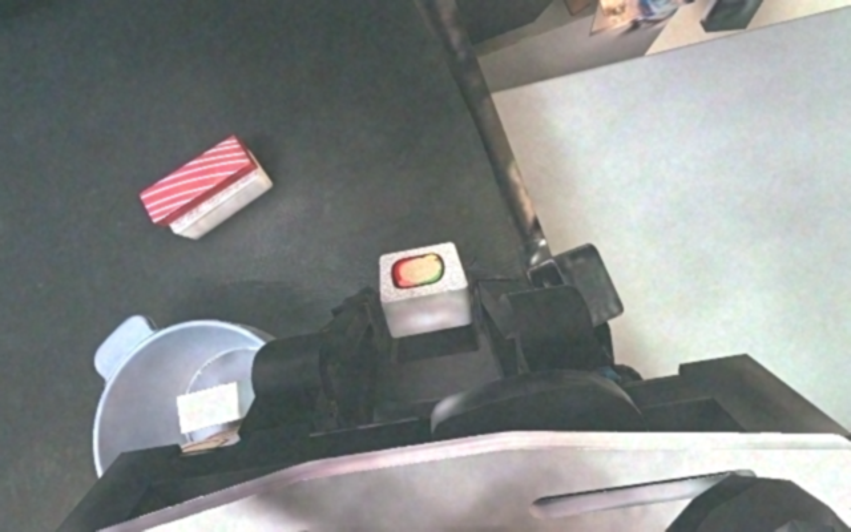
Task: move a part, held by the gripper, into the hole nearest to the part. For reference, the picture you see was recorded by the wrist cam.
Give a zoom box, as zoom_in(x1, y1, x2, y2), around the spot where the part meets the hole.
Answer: zoom_in(330, 250, 520, 440)
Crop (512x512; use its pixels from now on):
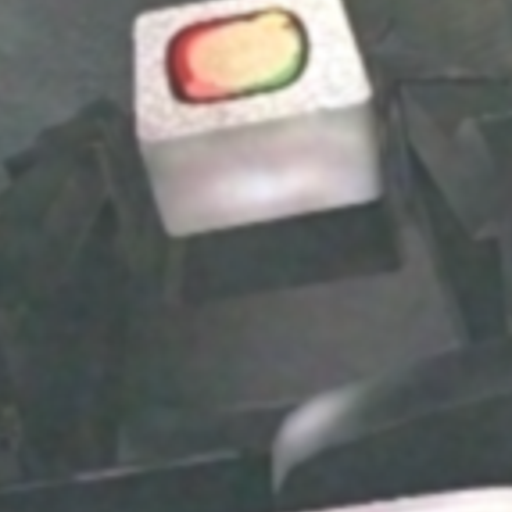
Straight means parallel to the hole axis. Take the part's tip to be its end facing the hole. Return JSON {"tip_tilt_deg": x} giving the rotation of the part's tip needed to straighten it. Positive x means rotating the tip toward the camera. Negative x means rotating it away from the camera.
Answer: {"tip_tilt_deg": 14}
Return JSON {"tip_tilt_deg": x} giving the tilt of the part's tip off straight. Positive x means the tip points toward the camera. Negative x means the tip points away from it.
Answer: {"tip_tilt_deg": -14}
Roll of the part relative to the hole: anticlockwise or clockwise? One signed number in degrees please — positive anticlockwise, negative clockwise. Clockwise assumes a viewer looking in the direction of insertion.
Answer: 2
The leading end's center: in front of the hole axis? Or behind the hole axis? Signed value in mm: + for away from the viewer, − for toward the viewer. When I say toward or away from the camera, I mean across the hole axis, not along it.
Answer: 0.8
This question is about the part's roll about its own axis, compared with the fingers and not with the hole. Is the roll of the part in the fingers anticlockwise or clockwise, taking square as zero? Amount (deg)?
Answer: anticlockwise, 3°
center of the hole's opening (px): (280, 223)
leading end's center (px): (263, 147)
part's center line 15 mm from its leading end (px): (250, 82)
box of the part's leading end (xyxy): [159, 68, 387, 241]
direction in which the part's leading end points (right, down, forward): [0.16, 0.81, 0.57]
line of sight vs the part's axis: 49°
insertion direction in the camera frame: [0.17, 0.92, 0.35]
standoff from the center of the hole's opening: 15.6 mm
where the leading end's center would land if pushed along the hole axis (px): (277, 221)
